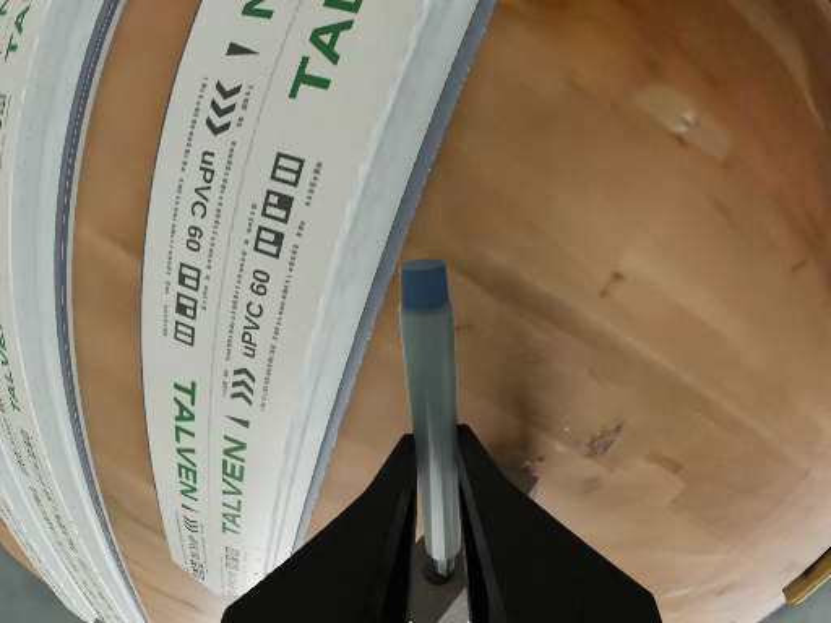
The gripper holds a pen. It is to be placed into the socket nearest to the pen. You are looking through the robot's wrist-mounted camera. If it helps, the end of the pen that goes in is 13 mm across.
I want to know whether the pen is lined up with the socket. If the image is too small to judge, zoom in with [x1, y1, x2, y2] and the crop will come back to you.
[360, 453, 530, 623]
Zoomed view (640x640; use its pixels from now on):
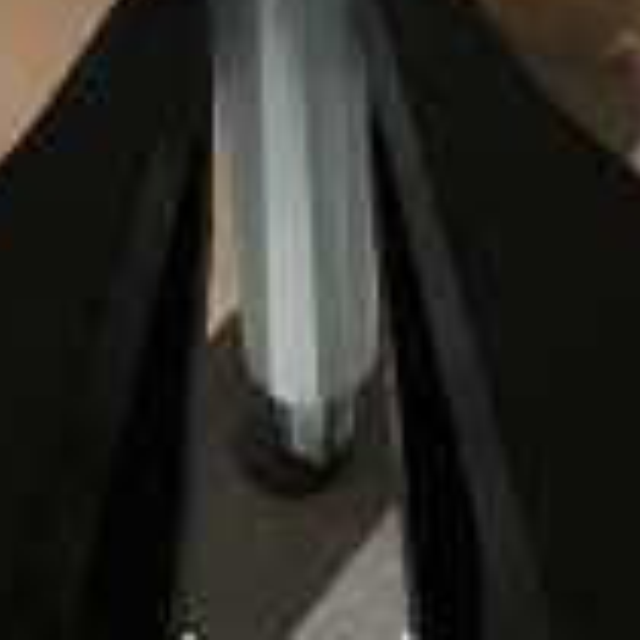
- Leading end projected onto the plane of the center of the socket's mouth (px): (318, 478)
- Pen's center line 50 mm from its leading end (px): (300, 199)
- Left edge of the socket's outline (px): (232, 450)
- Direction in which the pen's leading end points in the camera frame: [0.08, 0.93, 0.37]
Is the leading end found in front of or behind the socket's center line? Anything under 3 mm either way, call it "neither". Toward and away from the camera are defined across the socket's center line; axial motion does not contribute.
In front
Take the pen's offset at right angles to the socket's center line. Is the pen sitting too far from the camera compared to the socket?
No
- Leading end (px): (317, 460)
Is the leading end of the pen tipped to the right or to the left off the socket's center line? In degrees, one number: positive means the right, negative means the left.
0
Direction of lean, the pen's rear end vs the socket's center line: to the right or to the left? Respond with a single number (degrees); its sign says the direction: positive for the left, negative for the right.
0
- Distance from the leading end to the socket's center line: 0.0053 m
